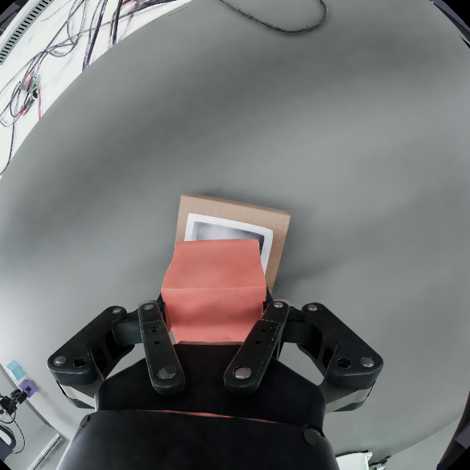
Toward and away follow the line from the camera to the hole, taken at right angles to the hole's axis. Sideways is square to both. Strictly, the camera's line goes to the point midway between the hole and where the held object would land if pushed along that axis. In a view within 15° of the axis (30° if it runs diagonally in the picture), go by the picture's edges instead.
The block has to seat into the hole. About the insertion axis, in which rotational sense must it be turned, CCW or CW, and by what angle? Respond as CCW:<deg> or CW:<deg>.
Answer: CW:10
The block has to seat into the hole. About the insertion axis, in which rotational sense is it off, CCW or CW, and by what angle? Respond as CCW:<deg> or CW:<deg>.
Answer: CCW:10
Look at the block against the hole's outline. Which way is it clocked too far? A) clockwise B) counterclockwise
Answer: B
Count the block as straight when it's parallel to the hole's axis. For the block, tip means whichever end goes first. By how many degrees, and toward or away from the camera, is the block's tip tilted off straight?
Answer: 7 degrees, toward the camera.
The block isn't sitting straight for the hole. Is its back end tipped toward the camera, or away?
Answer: Away
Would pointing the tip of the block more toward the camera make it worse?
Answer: Yes
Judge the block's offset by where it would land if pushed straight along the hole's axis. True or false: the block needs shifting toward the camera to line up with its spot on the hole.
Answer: True
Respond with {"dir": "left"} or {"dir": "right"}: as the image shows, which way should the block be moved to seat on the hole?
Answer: {"dir": "left"}
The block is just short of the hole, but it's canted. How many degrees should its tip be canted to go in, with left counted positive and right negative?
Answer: -16°
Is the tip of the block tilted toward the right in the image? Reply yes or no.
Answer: no
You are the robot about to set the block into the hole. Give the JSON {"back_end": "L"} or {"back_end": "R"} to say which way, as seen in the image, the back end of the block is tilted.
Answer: {"back_end": "R"}
